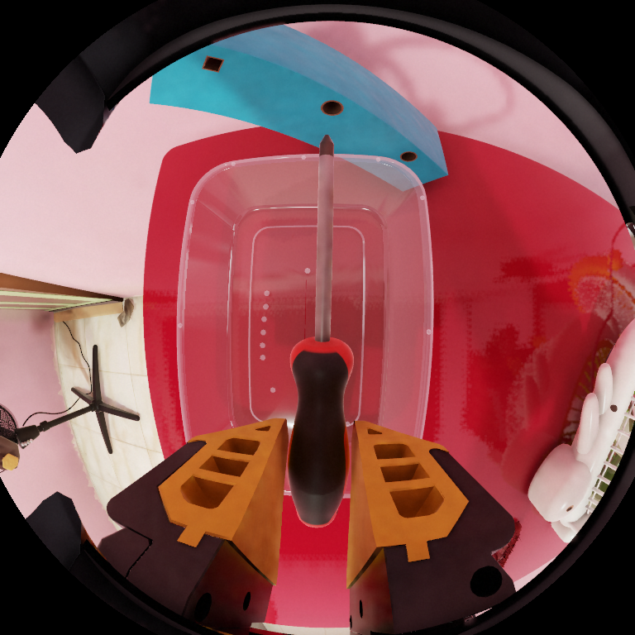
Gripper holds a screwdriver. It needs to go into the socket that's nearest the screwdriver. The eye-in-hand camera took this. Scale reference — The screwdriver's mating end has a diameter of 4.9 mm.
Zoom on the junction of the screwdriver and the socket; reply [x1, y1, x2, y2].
[220, 40, 400, 220]
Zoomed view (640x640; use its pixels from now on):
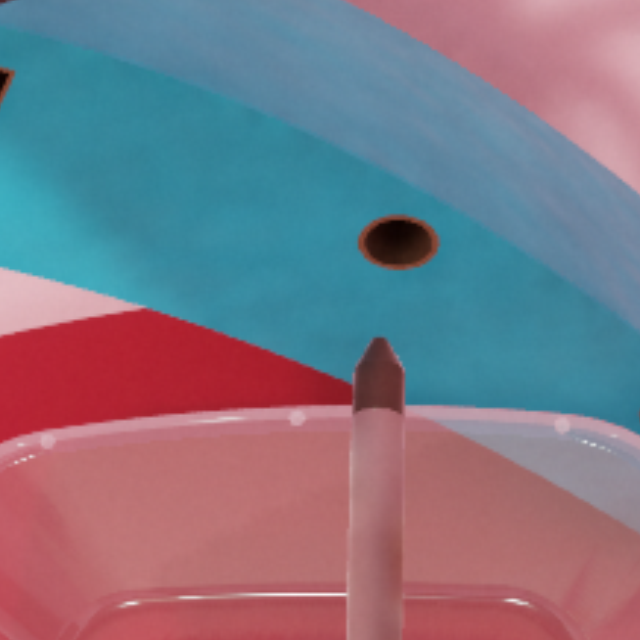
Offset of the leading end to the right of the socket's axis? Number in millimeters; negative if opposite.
-1.9
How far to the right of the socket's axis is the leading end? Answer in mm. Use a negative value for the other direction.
-1.9
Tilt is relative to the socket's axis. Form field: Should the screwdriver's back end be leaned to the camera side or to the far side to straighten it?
The back end should be leaned 10° to the camera side.
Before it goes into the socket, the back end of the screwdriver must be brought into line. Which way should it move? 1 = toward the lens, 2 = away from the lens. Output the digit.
1
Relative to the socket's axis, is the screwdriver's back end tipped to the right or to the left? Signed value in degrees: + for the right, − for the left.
0
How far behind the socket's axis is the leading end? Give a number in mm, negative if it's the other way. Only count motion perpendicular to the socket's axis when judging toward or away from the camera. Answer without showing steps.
-6.6
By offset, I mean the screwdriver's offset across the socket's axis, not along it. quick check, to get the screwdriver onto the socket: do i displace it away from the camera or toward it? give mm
away from the camera, 6.6 mm
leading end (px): (379, 339)
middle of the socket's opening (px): (398, 243)
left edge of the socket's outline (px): (364, 243)
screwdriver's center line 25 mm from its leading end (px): (375, 576)
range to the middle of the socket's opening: 11.0 cm
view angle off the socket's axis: 41°
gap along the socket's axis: 22.8 mm
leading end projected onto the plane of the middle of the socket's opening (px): (380, 201)
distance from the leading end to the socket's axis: 6.9 mm
